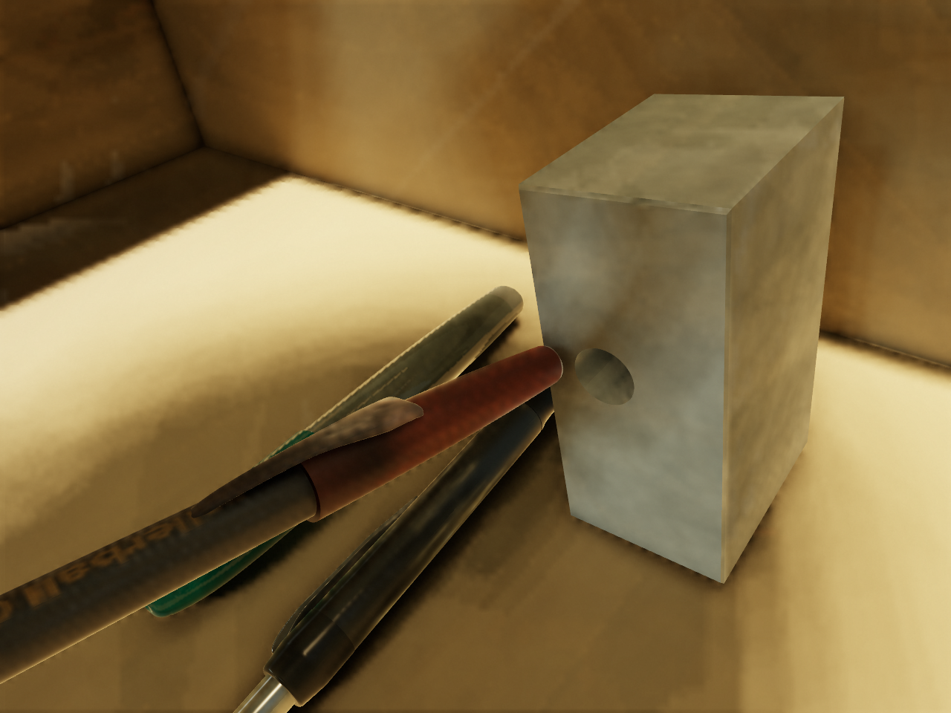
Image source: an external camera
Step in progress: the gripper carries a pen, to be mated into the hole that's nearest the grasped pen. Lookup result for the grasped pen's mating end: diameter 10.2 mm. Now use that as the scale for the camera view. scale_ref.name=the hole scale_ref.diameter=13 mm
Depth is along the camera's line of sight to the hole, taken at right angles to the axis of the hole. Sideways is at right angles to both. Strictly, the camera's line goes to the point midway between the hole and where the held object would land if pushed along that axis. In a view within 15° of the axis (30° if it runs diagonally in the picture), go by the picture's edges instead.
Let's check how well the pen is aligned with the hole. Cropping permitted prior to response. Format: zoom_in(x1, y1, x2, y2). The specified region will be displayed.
zoom_in(370, 260, 670, 560)
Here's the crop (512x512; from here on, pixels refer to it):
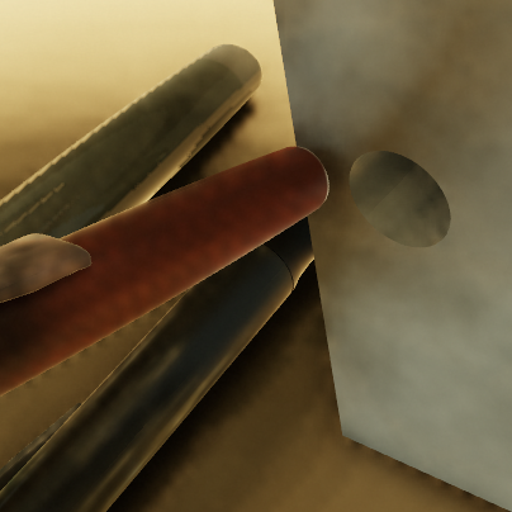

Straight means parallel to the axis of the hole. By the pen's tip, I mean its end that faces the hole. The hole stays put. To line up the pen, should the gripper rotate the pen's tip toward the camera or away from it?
Rotate the tip 7° toward the camera.

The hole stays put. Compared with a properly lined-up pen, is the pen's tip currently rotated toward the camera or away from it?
The tip is rotated 7° away from the camera.

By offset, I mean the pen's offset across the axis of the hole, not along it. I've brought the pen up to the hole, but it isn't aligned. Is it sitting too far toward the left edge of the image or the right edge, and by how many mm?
The left edge, 9.3 mm

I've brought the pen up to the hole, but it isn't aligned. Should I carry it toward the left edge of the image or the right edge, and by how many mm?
The right edge, 9.3 mm

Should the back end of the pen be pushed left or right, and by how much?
Right, 12°

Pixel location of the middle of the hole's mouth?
[398, 199]

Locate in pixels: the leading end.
[304, 176]

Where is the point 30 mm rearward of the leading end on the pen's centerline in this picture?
[106, 276]

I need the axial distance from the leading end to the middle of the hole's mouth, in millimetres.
3.9 mm

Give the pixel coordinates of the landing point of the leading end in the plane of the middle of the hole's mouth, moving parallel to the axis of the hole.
[324, 158]

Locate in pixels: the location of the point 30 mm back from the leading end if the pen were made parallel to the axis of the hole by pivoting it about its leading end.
[133, 340]
